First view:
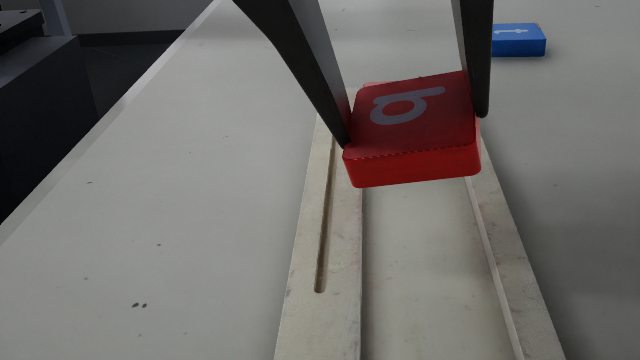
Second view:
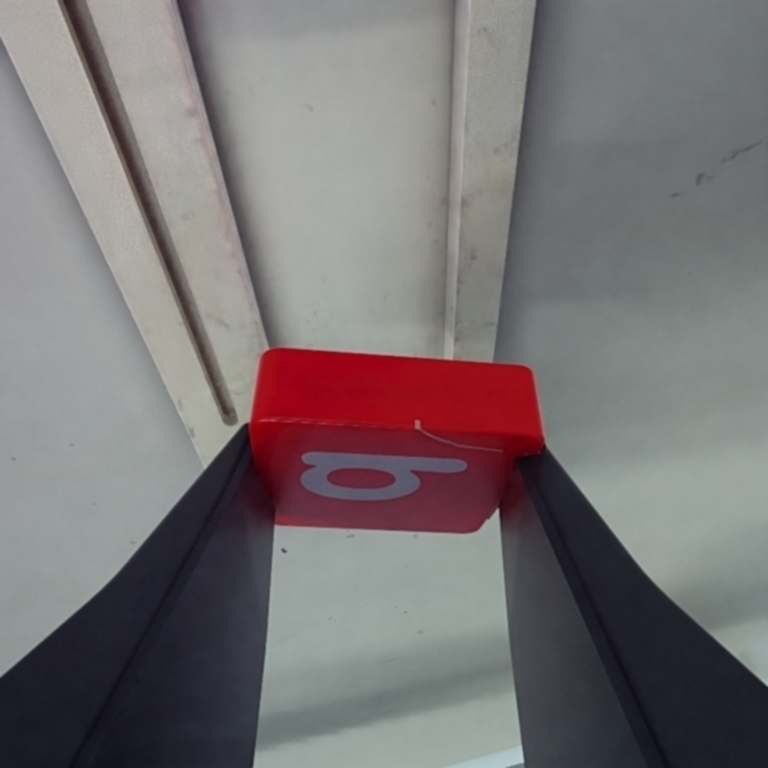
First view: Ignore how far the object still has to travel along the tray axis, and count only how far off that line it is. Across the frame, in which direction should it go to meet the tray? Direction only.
right
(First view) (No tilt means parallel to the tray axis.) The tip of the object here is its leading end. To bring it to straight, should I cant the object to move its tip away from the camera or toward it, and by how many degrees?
Tip toward the camera, 12°
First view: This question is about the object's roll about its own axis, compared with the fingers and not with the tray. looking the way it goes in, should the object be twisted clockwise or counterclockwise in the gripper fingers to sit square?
counterclockwise
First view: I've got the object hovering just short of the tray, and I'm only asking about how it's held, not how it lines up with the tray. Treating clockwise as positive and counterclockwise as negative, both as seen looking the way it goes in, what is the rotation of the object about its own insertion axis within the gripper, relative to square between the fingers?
9°
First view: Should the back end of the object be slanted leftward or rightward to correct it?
It should be slanted rightward.
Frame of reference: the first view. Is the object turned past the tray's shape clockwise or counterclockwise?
clockwise
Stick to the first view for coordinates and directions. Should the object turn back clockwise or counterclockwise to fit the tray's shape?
counterclockwise
